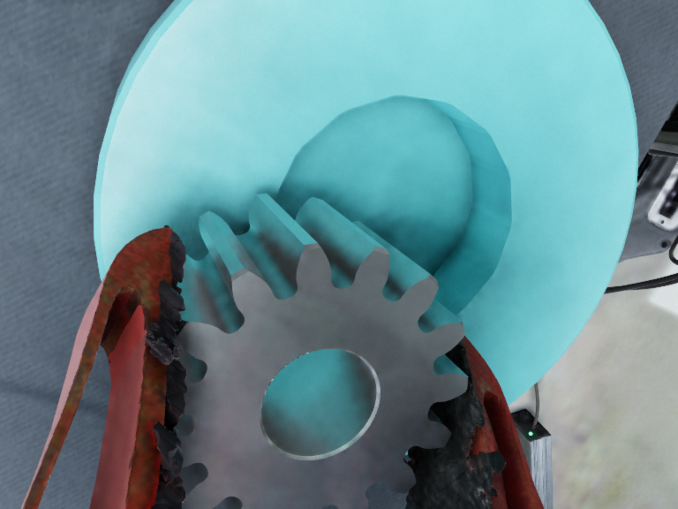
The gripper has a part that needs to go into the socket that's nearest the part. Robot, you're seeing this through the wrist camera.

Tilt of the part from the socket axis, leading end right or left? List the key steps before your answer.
Leading end at (271, 322)
20 mm back along its center line: (309, 384)
If it were straight, that would be at (299, 388)
The difference has a component of 9.4 px right
At about 7.48 px/mm, that's 9.4 / 7.48 = 1.3 mm
Its back end leans asin(1.3 / 20) = 4° that way, so its leading end points left
Answer: left
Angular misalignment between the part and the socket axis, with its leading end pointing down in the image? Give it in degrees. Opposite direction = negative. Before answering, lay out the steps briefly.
Leading end at (271, 322)
20 mm back along its center line: (309, 384)
If it were straight, that would be at (299, 388)
The difference has a component of 2.6 px up in the image
At about 6.54 px/mm, that's 2.6 / 6.54 = 0.4 mm
Its back end leans asin(0.4 / 20) = 1° that way, so its leading end points down in the image
Answer: +1
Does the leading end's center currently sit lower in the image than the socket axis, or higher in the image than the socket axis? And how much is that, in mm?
lower, 11.7 mm
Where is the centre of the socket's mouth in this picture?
(397, 227)
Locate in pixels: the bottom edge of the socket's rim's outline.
(393, 341)
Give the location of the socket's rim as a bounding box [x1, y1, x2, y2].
[271, 95, 511, 343]
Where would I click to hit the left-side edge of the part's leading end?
(133, 343)
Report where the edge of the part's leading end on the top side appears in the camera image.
(265, 192)
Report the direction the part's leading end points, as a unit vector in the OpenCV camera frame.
[-0.34, -0.32, 0.89]
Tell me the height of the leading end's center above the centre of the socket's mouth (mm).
6.4 mm
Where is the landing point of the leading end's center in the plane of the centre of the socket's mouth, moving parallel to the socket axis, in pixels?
(264, 305)
